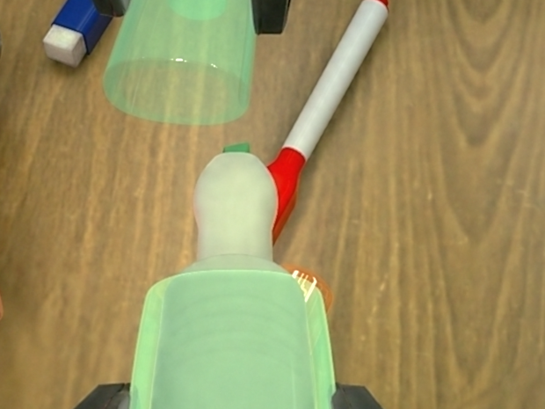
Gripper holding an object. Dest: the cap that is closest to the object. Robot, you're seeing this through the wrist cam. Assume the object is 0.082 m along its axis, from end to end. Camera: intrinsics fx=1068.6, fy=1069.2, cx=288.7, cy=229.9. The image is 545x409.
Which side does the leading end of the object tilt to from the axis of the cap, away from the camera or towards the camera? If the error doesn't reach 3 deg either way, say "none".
Away
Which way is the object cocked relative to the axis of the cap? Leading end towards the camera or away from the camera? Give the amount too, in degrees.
Away, 5 deg
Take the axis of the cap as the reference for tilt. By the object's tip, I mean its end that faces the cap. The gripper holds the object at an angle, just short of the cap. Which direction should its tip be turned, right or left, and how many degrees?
Right, 6 degrees
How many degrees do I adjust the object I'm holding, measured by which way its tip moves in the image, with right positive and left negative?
6°
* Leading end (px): [236, 143]
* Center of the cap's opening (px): [175, 93]
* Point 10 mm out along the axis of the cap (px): [166, 134]
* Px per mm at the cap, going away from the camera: 4.3
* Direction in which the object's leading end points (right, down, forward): [-0.02, -0.73, 0.69]
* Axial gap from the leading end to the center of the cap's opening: 11 mm
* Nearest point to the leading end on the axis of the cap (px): [165, 138]
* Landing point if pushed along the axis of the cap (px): [244, 98]
